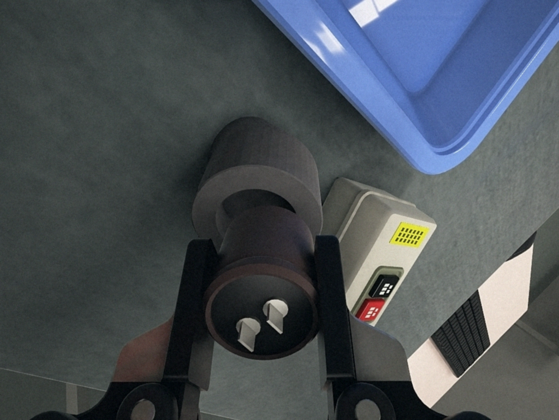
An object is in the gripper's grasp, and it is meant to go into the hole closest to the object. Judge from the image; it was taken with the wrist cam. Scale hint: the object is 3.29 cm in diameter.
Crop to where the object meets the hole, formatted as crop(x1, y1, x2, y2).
crop(190, 80, 530, 420)
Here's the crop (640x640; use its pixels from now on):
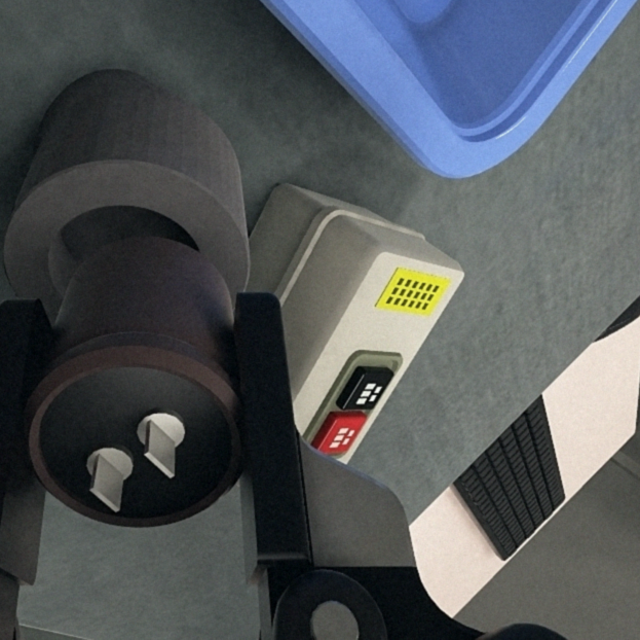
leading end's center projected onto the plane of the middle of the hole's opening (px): [152, 260]
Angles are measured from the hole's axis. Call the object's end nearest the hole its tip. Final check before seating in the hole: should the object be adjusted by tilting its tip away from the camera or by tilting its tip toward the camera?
It should be adjusted by tilting its tip 13° toward the camera.
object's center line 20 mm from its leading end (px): [142, 369]
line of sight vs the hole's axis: 40 deg
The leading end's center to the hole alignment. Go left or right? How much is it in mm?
5.6 mm left
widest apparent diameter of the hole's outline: 156 px
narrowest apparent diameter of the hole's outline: 119 px
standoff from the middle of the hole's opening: 15.3 mm
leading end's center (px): [148, 309]
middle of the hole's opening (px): [125, 270]
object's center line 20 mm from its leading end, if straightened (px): [141, 389]
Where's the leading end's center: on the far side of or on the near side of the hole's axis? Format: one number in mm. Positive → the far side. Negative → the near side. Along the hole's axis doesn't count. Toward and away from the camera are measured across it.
-3.4
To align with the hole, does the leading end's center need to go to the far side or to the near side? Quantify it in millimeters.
3.4 mm to the far side
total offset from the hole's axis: 6.6 mm
